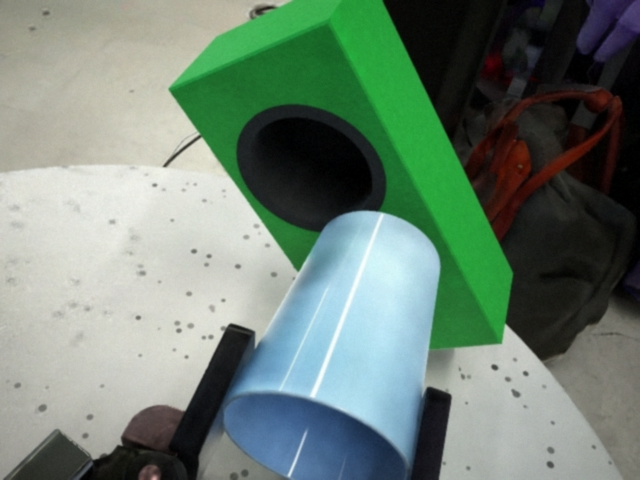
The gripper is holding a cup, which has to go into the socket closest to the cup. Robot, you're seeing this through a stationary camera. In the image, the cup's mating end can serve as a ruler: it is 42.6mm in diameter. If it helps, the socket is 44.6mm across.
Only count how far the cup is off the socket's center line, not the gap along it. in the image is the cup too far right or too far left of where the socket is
too far right

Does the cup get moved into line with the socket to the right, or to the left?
left

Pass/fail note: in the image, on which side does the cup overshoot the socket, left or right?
Right

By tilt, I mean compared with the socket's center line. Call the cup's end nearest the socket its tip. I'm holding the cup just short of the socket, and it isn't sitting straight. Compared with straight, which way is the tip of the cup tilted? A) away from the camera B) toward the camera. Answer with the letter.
B
